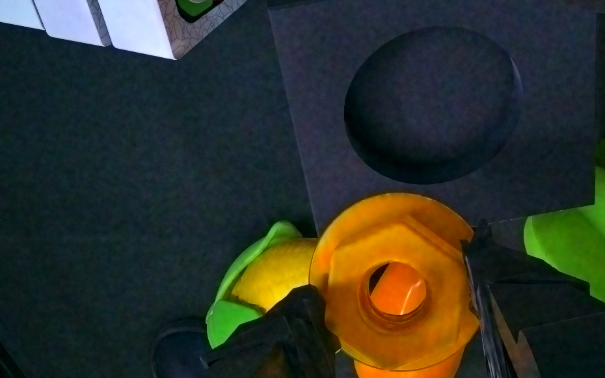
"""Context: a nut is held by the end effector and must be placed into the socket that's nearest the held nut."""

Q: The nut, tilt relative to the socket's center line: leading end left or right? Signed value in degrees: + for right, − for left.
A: 4

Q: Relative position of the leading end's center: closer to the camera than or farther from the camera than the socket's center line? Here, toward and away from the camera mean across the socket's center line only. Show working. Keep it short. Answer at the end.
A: Leading end at (398, 282), socket at (433, 109)
Gap along the axis ≈ 27.3 mm
Pushed straight in, it lands at (380, 199)
Its miss has a component of 71.4 px farther from the camera
Scale that way ≈ 4.0 px/mm
Offset = 71.4 / 4.0 = 17.8 mm
Answer: farther

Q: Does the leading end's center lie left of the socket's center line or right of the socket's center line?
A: left

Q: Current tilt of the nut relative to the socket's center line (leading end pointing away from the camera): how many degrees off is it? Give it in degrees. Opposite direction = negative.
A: 31

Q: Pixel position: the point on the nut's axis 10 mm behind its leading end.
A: (395, 294)

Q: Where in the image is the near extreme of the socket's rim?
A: (414, 30)

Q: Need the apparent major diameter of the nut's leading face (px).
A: 181 px

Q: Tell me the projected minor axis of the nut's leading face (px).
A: 176 px

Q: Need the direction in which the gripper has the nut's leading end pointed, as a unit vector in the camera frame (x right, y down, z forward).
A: [0.11, -0.14, 0.98]

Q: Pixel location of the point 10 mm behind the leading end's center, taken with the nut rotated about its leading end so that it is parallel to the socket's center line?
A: (406, 318)

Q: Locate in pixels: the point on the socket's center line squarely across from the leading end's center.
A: (461, 187)
